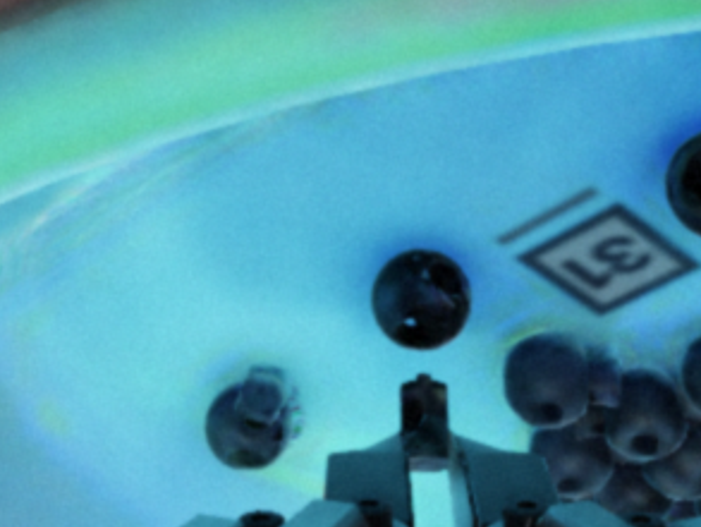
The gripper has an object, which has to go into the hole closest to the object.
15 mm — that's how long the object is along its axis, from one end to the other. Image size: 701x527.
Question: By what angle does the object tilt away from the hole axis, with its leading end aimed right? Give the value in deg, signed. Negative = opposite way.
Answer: -1
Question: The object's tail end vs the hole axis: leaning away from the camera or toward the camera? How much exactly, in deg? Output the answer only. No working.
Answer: Away, 12°
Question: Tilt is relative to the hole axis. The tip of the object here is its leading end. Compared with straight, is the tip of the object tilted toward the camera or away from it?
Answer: The tip is tilted 12° toward the camera.
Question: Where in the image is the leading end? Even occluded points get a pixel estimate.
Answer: (423, 375)
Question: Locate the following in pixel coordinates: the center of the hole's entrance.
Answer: (421, 332)
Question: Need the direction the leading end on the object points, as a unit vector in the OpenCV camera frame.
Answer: [0.00, -0.84, 0.54]
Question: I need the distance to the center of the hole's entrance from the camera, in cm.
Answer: 23.8 cm
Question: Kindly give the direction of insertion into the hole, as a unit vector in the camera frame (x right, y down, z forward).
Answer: [0.03, -0.71, 0.70]
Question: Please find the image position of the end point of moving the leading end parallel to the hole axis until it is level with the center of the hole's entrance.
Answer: (422, 337)
